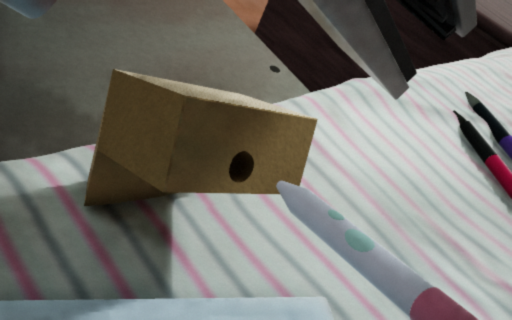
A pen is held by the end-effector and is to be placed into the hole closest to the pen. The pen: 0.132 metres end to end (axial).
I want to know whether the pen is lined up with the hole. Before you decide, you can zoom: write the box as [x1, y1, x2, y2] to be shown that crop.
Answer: [200, 80, 410, 290]
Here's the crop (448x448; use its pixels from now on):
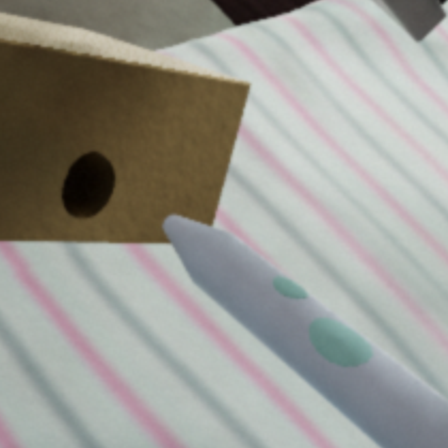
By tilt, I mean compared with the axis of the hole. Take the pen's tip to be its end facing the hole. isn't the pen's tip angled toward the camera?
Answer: no
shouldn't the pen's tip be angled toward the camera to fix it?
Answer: yes
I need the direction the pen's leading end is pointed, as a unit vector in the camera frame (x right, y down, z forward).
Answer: [-0.49, -0.40, 0.78]
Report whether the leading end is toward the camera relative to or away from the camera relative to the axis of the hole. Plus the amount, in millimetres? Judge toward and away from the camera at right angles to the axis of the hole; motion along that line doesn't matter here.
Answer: 0.7 mm toward
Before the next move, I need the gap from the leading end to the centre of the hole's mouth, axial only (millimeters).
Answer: 20.2
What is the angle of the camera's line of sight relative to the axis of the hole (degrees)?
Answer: 44
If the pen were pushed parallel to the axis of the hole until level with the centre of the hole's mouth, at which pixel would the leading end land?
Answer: [86, 183]
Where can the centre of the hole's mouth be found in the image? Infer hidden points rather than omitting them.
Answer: [89, 185]
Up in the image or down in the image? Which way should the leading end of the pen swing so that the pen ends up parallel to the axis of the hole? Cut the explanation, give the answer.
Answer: down
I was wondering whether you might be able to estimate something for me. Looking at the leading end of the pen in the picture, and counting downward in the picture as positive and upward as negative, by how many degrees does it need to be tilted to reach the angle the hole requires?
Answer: +10°
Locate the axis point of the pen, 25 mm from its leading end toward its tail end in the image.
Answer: [270, 306]
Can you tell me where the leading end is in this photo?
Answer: [171, 223]
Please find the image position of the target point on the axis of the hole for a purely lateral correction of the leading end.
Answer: [173, 225]
